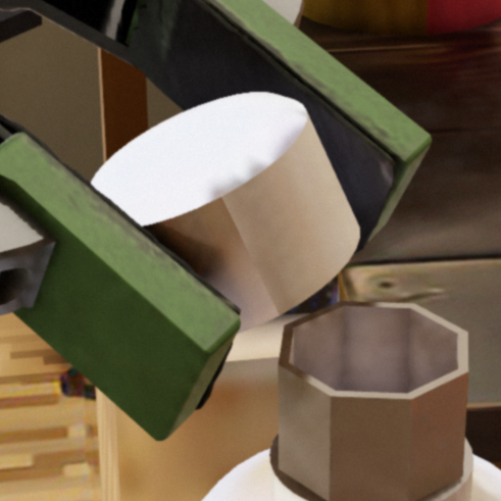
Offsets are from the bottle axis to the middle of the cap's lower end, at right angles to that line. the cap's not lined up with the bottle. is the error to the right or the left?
to the left
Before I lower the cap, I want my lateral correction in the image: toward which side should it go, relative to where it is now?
The right.
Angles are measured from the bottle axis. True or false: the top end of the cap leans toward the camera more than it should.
False
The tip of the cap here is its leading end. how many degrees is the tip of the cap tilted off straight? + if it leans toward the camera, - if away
+2°
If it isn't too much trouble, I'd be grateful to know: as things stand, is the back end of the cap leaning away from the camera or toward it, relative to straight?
Away
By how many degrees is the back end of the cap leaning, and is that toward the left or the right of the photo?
23°, toward the left.
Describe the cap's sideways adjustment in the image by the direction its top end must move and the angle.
Right, 23°
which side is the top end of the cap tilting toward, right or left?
left
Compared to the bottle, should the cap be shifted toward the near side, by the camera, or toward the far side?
Toward the near side, 5 mm.
